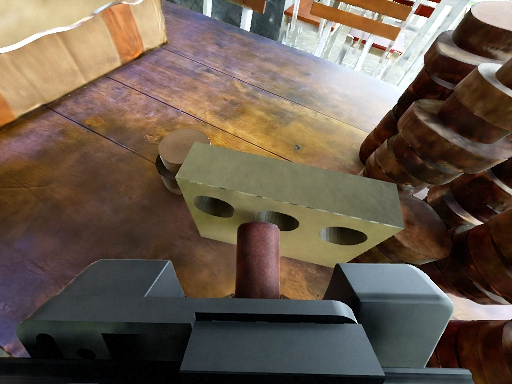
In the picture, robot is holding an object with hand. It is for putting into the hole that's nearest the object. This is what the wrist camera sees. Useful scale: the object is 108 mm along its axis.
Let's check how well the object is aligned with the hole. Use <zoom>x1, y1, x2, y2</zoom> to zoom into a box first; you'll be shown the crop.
<zoom>160, 200, 300, 340</zoom>
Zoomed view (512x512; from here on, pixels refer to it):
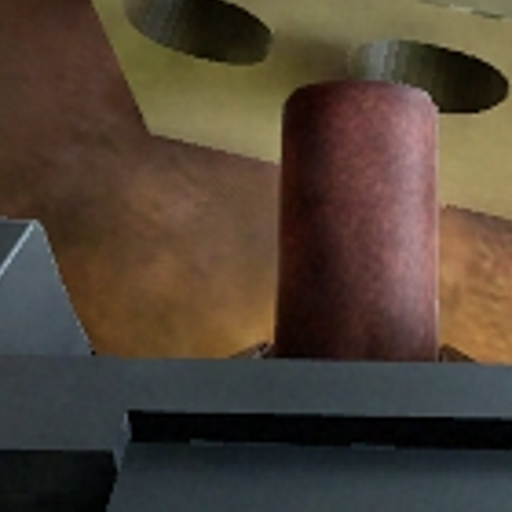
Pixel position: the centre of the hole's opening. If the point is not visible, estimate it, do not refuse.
(426, 80)
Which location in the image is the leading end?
(359, 89)
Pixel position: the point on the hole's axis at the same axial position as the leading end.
(422, 103)
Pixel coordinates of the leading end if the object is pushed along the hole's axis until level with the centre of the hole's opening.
(364, 66)
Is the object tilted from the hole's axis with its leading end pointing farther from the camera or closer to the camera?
Closer
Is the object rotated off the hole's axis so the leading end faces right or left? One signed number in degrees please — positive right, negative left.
-12
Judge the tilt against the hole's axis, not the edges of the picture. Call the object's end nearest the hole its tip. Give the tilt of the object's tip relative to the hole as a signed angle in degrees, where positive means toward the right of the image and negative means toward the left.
-12°
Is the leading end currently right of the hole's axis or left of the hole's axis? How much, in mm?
13.8 mm left
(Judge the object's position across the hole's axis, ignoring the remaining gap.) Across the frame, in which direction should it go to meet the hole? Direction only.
right
